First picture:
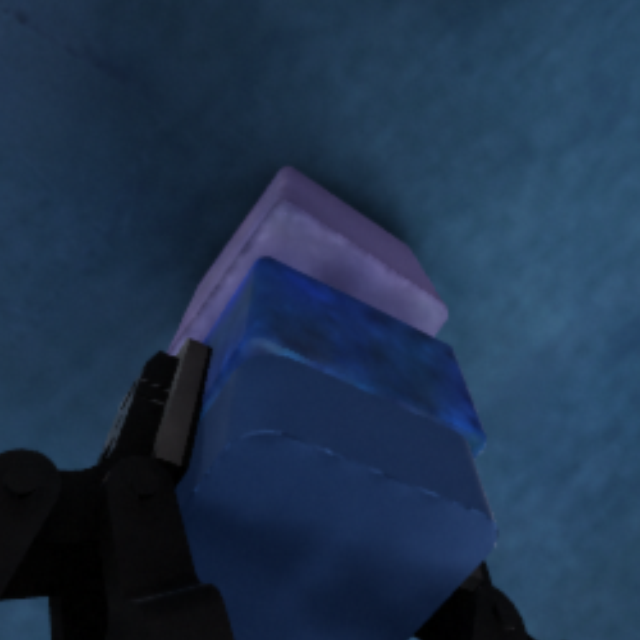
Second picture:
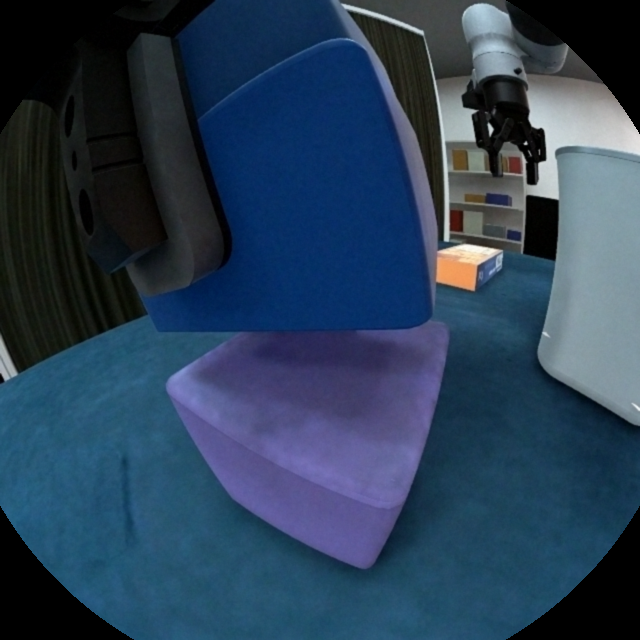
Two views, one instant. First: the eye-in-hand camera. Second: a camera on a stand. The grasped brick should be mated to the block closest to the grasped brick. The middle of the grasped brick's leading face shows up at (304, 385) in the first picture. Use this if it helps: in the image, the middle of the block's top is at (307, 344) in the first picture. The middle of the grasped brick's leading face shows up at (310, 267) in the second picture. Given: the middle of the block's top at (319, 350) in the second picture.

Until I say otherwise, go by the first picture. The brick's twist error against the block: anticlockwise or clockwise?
The twist error is anticlockwise.
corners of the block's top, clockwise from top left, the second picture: (162, 378), (292, 298), (449, 321), (398, 499)
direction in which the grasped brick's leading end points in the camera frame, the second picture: [0.27, 0.87, 0.41]
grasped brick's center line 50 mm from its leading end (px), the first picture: (306, 565)
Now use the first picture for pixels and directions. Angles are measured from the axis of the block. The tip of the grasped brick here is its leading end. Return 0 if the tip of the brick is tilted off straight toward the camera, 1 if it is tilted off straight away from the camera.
0
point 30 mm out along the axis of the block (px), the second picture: (309, 246)
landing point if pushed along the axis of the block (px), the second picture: (318, 348)
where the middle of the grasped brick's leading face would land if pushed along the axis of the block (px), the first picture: (303, 344)
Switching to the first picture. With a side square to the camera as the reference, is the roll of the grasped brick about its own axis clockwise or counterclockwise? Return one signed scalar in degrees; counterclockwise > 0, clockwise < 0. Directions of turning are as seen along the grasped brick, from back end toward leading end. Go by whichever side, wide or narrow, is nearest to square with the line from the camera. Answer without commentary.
-31.1
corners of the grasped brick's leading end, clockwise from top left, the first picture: (260, 250), (458, 348), (340, 495), (150, 422)
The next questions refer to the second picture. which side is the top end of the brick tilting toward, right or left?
left
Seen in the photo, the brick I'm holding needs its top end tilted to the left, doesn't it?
No
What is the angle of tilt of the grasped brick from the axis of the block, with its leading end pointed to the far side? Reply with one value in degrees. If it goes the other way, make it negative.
+0.3
